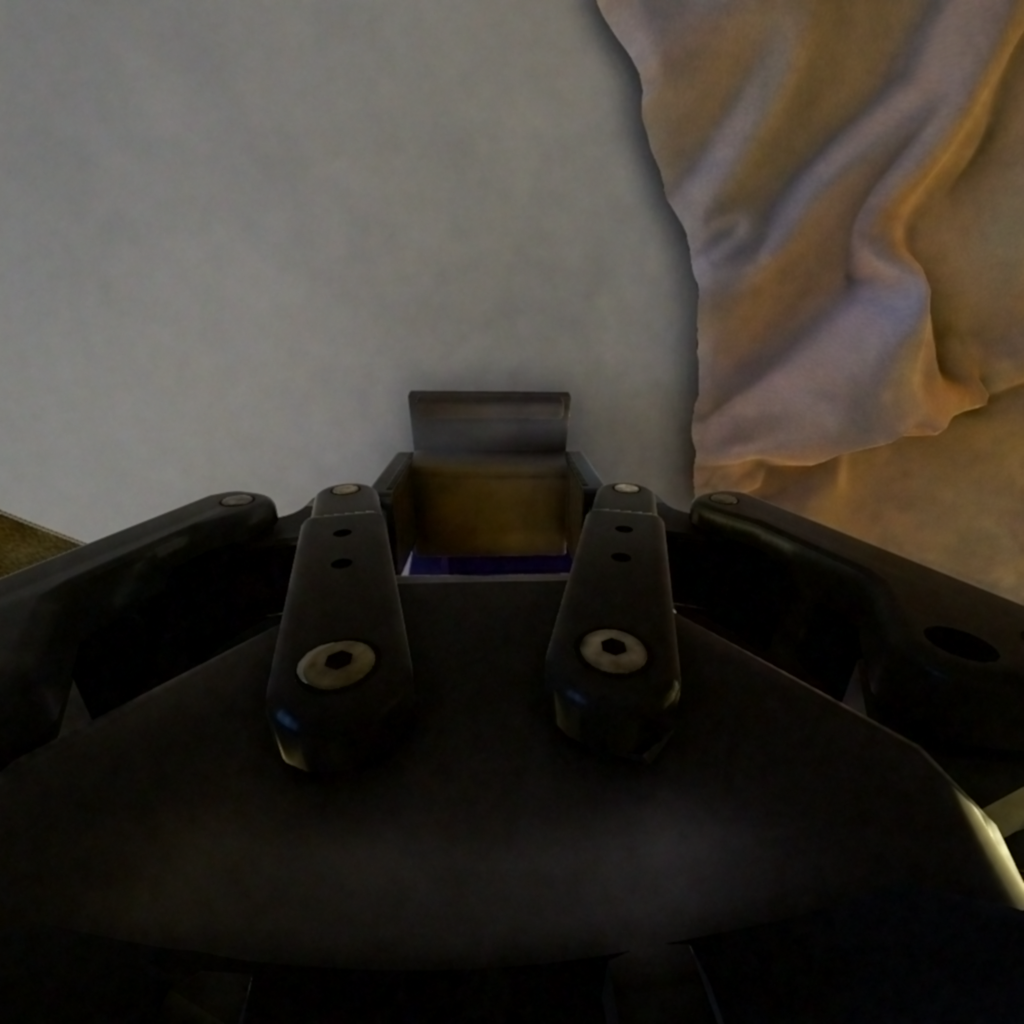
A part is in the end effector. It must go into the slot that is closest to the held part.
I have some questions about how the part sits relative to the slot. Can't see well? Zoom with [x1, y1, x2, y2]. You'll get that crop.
[310, 330, 690, 710]
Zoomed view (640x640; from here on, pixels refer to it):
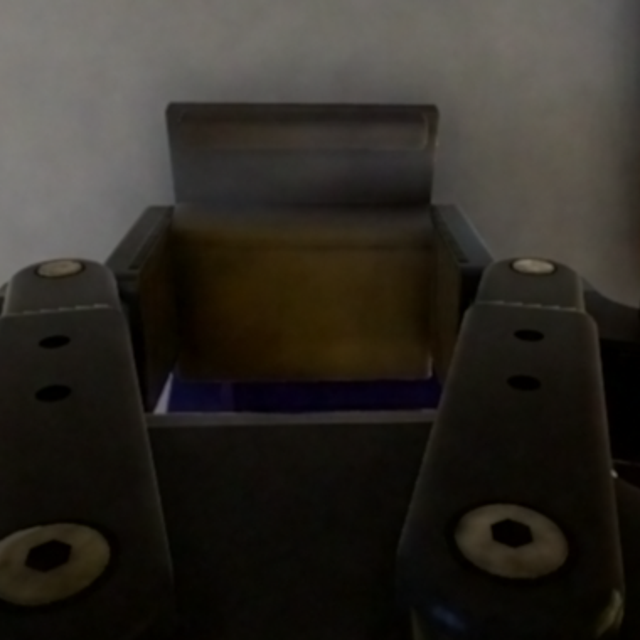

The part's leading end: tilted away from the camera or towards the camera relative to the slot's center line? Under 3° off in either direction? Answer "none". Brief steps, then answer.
Leading end at (304, 348)
30 mm back along its center line: (304, 199)
If it were straight, that would be at (302, 209)
The difference has a component of 10.0 px away from the camera
At about 3.55 px/mm, that's 10.0 / 3.55 = 2.8 mm
Its rear end leans asin(2.8 / 30) = 5° that way, so its leading end points towards the camera
Answer: Towards

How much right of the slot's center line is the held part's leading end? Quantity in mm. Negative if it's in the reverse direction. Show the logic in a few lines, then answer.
Leading end at (304, 348), slot at (344, 367)
Gap along the axis ≈ 3.1 mm
Pushed straight in, it lands at (304, 360)
Its miss has a component of 39.6 px left
Scale that way ≈ 5.48 px/mm
Offset = 39.6 / 5.48 = 7.2 mm
Answer: -7.2

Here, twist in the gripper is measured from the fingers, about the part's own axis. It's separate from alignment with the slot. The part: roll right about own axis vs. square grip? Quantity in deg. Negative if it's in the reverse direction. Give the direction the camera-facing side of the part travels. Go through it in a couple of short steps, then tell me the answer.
Across its leading end, its midline runs from (184, 349) to (422, 347)
Square in the fingers, that would run from (184, 348) to (422, 348)
So it's rolled about 1° right
Answer: 1

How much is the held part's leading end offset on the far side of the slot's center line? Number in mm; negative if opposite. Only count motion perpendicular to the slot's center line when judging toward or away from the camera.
1.7

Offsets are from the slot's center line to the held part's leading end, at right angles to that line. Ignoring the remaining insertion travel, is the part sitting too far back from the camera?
Yes.

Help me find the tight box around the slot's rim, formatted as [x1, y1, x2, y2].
[219, 327, 473, 413]

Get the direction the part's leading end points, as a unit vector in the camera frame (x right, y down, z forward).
[-0.03, 0.81, 0.58]

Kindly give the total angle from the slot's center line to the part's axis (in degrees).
5°
